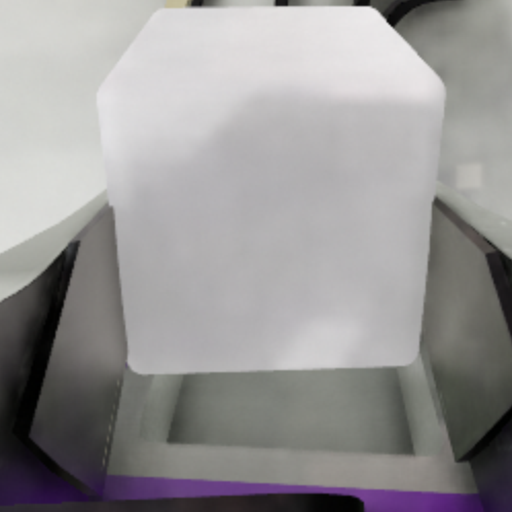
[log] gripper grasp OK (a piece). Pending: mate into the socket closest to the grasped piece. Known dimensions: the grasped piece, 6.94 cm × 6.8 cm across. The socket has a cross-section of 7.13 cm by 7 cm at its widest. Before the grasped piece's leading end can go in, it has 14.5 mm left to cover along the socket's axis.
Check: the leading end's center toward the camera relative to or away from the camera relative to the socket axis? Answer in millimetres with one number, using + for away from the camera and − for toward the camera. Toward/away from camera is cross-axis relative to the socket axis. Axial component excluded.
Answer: 5.7
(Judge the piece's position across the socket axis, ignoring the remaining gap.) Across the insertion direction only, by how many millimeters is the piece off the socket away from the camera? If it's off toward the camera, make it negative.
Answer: +5.7 mm
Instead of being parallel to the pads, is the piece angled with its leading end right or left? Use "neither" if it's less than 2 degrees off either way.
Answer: neither
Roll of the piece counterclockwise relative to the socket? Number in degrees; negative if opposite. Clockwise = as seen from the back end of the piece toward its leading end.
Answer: 5
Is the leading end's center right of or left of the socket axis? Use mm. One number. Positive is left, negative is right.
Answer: 6.2
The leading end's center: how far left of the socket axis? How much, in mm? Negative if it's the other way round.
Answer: 6.2
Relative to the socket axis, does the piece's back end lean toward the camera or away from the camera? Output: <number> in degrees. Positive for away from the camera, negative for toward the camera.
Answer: -3
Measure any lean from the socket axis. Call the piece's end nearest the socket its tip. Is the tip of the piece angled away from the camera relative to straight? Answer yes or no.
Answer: yes
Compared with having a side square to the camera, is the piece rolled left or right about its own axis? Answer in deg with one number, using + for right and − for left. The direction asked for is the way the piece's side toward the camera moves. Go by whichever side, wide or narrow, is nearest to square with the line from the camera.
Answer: 1
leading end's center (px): [270, 278]
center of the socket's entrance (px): [291, 334]
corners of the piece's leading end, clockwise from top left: [170, 215], [362, 210], [415, 370], [130, 379]
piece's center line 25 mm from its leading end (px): [269, 203]
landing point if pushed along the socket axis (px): [270, 319]
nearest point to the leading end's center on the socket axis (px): [291, 291]
